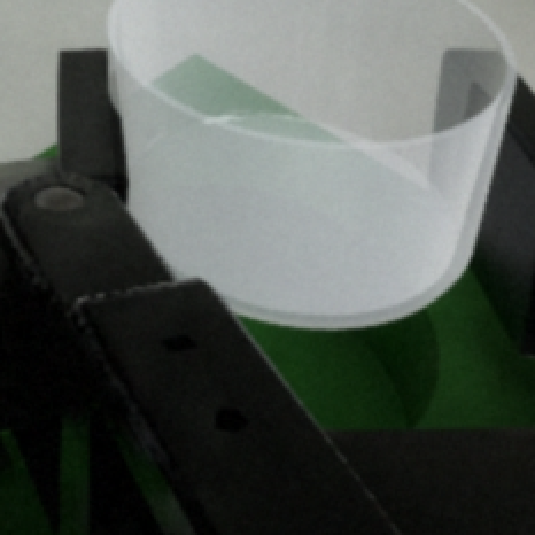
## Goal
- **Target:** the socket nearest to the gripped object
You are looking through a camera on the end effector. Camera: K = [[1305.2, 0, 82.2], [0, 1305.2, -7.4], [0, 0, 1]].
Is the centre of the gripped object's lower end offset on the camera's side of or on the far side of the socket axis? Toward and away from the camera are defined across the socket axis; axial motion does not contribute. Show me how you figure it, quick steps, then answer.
Bottom at (286, 217), socket at (251, 311)
Gap along the axis ≈ 10.6 mm
Pushed straight in, it lands at (272, 276)
Its miss has a component of 39.0 px away from the camera
Scale that way ≈ 5.72 px/mm
Offset = 39.0 / 5.72 = 6.8 mm
So: far side
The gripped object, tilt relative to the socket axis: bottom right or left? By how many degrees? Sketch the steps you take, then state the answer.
Bottom at (286, 217)
20 mm back along its center line: (301, 82)
If it were straight, that would be at (317, 92)
The difference has a component of 18.3 px left
At about 8.73 px/mm, that's 18.3 / 8.73 = 2.1 mm
Its upper end leans asin(2.1 / 20) = 6° that way, so its bottom points right
So: right, 6°
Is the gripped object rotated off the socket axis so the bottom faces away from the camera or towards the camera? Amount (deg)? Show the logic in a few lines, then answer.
If it were straight, the gripped object would be seen about 48° from end-on
It's seen about 52° from end-on
Its upper end leans 52 - 48 = 4° away from the camera, so its bottom points towards the camera
So: towards, 4°
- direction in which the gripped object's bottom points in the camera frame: [-0.01, 0.87, 0.49]
